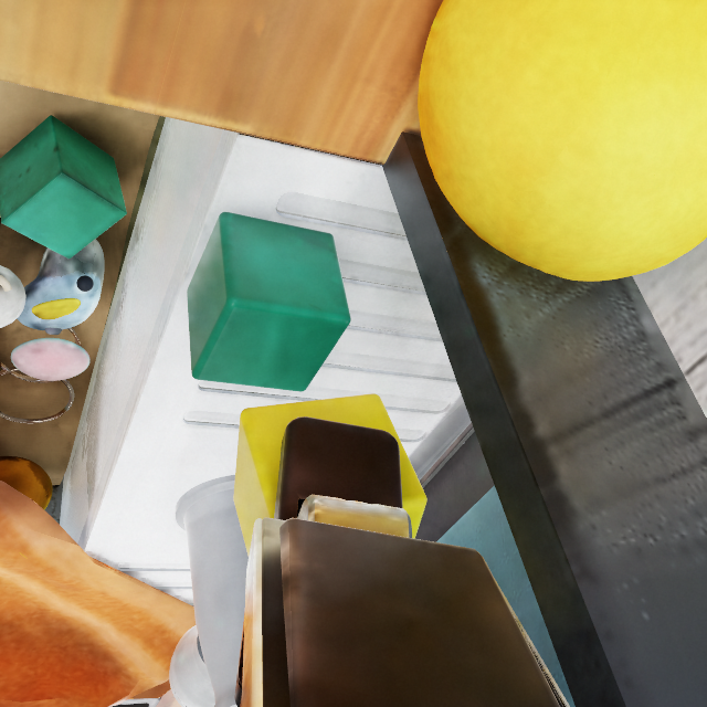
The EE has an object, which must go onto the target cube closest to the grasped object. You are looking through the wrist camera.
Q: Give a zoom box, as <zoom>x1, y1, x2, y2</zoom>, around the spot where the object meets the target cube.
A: <zoom>130, 210, 480, 560</zoom>
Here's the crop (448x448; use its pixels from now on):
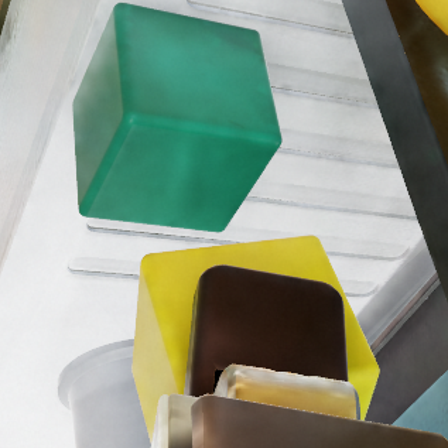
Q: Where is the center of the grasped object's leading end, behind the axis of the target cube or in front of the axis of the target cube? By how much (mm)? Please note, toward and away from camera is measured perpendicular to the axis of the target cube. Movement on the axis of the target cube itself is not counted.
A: 0.4 mm behind
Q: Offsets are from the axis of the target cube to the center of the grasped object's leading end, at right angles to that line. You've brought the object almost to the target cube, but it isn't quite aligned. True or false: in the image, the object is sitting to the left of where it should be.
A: False
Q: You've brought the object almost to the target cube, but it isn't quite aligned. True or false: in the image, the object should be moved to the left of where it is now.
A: True
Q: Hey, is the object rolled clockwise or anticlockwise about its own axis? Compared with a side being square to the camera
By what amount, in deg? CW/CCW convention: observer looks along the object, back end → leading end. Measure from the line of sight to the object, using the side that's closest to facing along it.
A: 19° clockwise
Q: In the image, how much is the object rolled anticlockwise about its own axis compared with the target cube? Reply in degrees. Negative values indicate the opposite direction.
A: 14
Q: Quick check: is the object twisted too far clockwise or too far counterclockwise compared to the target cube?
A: counterclockwise
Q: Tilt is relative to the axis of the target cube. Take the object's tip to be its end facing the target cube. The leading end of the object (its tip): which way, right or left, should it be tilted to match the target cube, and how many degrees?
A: Right, 7°
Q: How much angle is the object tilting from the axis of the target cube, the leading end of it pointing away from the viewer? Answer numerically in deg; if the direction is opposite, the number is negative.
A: 9
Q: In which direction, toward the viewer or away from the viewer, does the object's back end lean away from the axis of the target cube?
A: Toward
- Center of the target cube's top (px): (180, 182)
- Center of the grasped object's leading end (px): (221, 300)
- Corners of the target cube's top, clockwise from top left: (129, 118), (286, 142), (224, 237), (78, 221)
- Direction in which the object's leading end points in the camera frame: [-0.30, -0.67, 0.68]
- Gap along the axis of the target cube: 25.5 mm
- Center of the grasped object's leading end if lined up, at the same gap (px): (199, 303)
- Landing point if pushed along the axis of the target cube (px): (201, 180)
